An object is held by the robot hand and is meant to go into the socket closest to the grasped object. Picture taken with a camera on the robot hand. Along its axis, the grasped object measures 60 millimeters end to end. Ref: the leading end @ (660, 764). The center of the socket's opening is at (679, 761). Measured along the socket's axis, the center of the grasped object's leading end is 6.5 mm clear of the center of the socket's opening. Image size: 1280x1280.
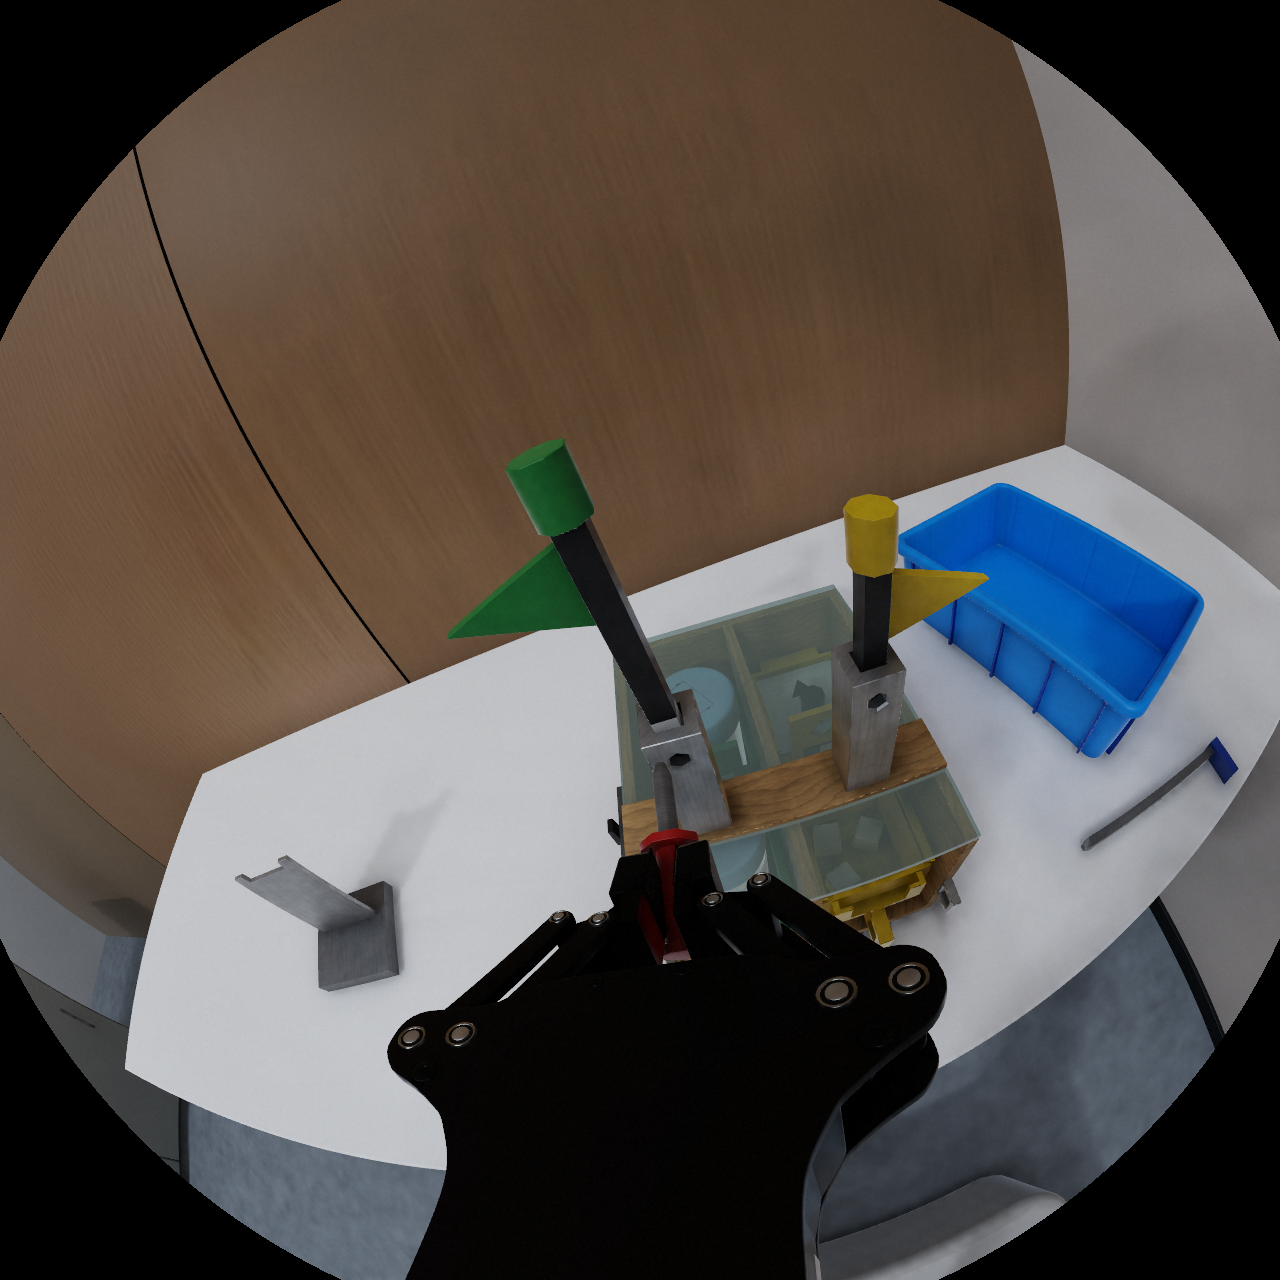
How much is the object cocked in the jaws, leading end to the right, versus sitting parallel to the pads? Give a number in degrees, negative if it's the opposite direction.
0

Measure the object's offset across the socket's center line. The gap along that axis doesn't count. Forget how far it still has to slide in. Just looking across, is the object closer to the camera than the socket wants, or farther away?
closer

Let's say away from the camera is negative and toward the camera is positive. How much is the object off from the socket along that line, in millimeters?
+9 mm

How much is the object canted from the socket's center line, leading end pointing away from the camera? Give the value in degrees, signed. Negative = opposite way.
-1

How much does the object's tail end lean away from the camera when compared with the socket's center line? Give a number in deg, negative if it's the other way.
+1

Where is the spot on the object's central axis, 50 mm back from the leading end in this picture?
(679, 919)

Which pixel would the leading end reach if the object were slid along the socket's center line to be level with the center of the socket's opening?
(658, 747)
